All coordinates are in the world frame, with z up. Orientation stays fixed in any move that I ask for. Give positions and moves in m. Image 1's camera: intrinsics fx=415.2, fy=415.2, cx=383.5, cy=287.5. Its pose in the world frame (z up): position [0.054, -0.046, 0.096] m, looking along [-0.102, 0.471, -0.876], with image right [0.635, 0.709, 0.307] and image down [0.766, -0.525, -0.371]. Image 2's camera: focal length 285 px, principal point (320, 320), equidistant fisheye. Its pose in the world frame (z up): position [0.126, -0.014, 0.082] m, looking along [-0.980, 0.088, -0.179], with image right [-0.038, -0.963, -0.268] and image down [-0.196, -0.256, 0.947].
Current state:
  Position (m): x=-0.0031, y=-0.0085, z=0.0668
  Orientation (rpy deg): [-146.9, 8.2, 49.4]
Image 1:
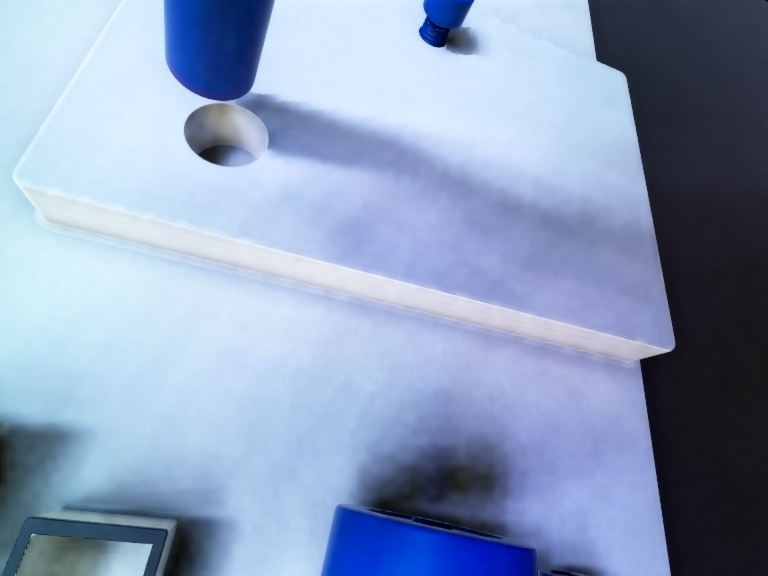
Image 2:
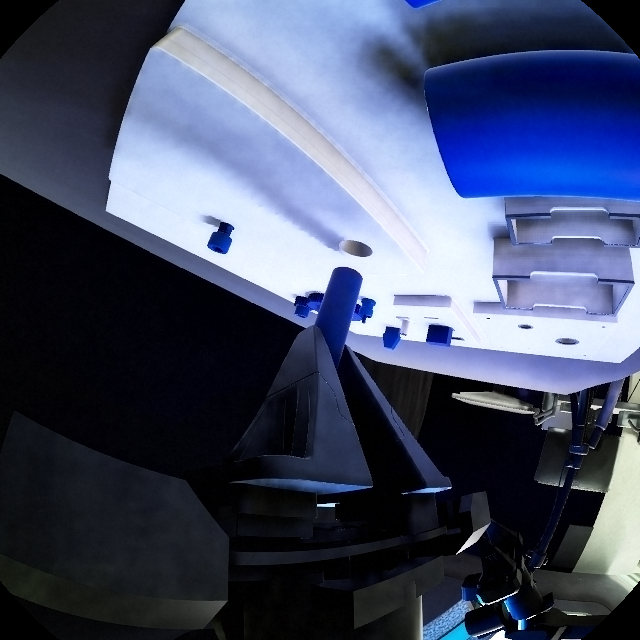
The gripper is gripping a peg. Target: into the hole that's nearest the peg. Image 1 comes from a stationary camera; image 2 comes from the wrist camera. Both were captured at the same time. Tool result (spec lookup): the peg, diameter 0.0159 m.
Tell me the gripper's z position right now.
0.0668 m
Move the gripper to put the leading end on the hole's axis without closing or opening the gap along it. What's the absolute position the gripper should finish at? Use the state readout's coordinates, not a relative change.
x=0.0025, y=-0.0092, z=0.0668
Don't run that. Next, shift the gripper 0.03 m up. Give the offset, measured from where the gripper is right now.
x=0.0000, y=0.0000, z=0.0300
